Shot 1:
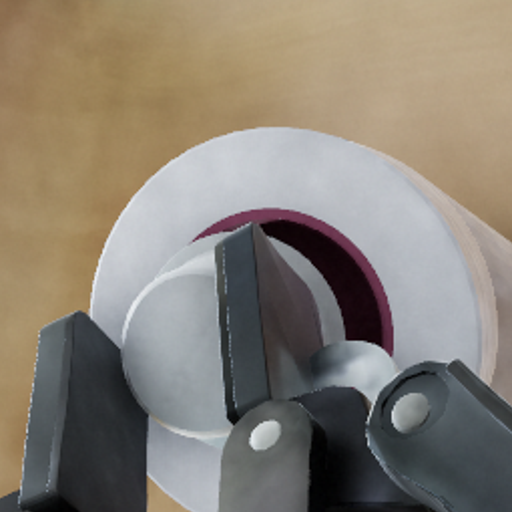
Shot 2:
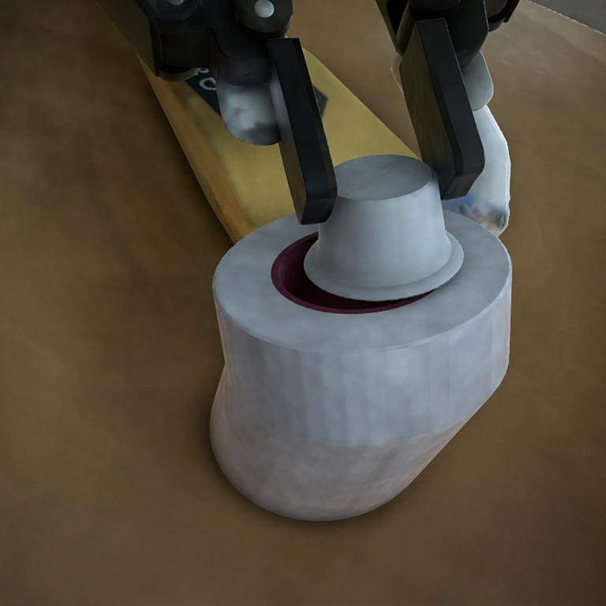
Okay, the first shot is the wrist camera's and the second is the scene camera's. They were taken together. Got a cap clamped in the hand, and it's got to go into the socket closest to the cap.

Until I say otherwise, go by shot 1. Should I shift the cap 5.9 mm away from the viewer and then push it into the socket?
Not yet. That move goes the wrong way. Shift the cap 5.9 mm toward the viewer. Then push it straight in.
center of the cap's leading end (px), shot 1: (239, 340)
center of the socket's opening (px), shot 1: (270, 331)
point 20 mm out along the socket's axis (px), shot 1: (233, 342)
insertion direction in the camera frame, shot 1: [0.39, 0.07, 0.92]
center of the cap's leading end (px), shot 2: (383, 259)
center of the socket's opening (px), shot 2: (359, 265)
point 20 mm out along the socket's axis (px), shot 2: (354, 191)
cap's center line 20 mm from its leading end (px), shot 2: (377, 185)
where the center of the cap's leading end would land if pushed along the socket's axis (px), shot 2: (383, 262)
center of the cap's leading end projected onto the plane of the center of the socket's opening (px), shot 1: (240, 340)
